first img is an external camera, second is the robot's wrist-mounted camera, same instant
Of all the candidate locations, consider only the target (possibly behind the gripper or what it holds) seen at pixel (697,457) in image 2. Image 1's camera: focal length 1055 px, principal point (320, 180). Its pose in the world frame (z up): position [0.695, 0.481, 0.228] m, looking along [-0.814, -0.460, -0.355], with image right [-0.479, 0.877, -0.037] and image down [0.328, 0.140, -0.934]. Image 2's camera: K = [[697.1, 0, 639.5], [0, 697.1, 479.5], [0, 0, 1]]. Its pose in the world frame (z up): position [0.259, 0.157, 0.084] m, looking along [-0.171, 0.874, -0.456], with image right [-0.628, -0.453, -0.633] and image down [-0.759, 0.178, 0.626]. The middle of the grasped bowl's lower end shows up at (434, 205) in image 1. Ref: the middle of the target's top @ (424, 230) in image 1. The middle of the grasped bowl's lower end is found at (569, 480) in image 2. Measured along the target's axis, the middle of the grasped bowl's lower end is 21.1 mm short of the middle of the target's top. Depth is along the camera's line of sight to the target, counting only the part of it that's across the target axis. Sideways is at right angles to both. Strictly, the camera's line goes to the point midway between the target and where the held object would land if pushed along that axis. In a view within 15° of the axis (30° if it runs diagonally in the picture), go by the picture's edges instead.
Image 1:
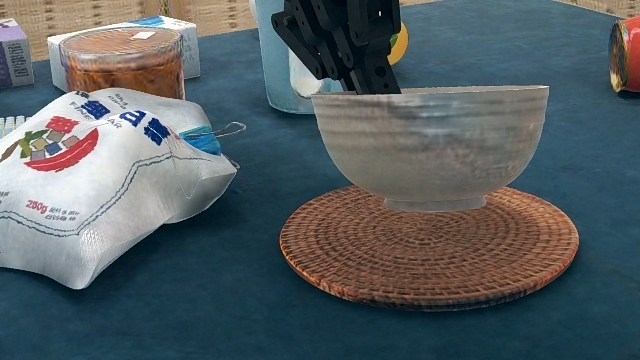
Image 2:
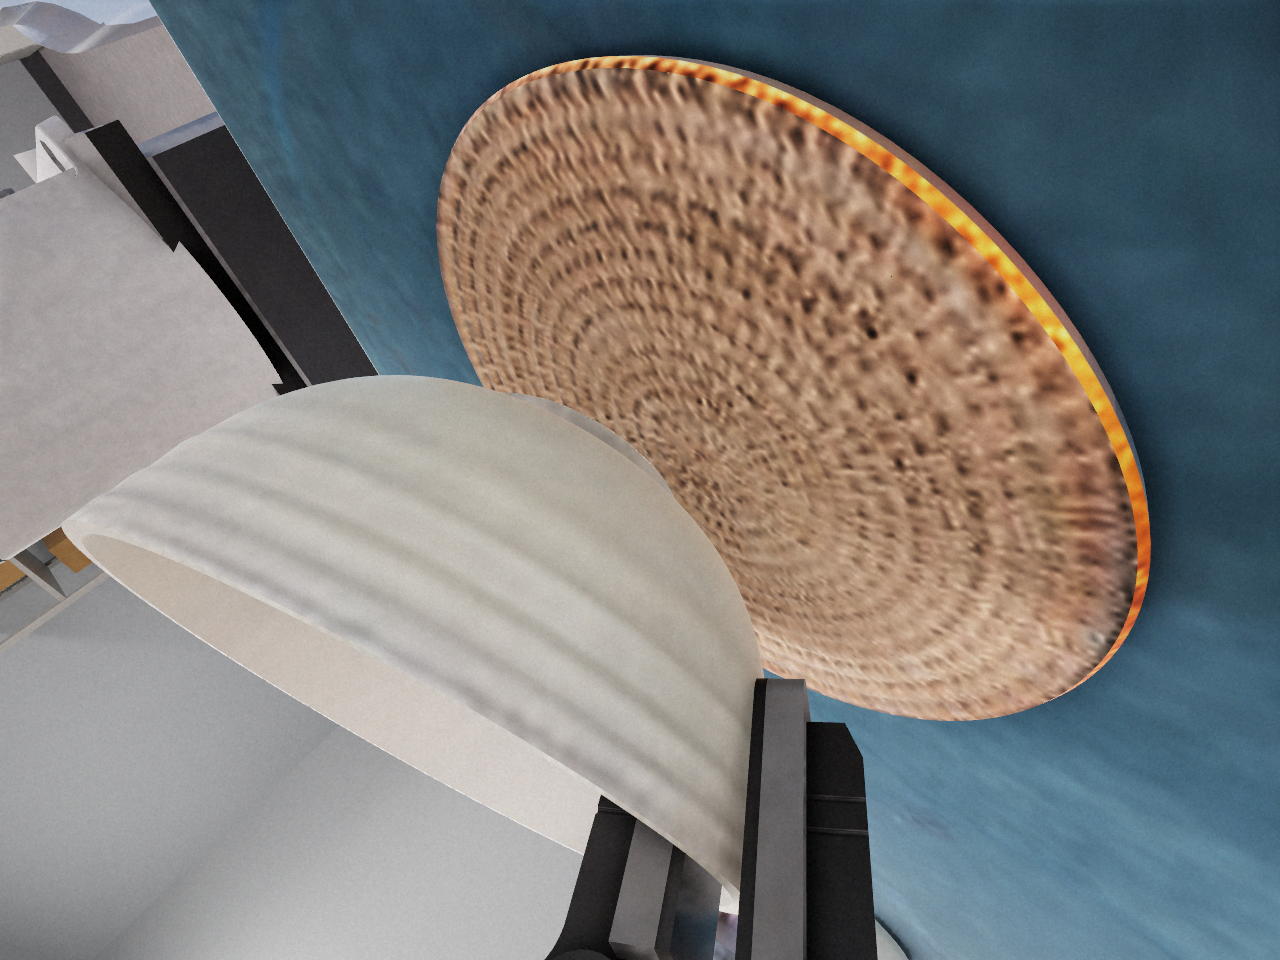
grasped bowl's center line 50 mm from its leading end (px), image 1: (431, 104)
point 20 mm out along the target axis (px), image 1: (424, 194)
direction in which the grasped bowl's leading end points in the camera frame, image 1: [0.04, 0.99, 0.10]
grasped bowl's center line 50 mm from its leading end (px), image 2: (433, 700)
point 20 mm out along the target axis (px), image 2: (637, 518)
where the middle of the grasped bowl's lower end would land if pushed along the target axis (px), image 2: (633, 421)
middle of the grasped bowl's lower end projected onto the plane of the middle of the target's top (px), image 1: (434, 243)

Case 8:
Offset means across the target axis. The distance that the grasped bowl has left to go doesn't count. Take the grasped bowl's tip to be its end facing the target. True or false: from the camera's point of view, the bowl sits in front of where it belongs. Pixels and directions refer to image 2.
False

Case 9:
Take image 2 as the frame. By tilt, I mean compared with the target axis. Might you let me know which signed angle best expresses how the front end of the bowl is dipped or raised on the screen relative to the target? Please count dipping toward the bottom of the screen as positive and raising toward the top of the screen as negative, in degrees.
-14°

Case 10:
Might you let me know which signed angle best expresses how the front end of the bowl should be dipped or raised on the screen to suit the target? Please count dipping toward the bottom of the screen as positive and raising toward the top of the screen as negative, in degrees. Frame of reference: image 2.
+14°

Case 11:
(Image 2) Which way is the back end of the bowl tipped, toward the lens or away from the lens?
Toward the lens

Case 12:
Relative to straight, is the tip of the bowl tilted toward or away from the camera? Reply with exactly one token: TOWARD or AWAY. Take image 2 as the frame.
AWAY

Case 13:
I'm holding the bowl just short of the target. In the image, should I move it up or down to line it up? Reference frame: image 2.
down

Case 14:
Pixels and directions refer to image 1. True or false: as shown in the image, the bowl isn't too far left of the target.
True

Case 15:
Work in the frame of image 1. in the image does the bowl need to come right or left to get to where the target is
left
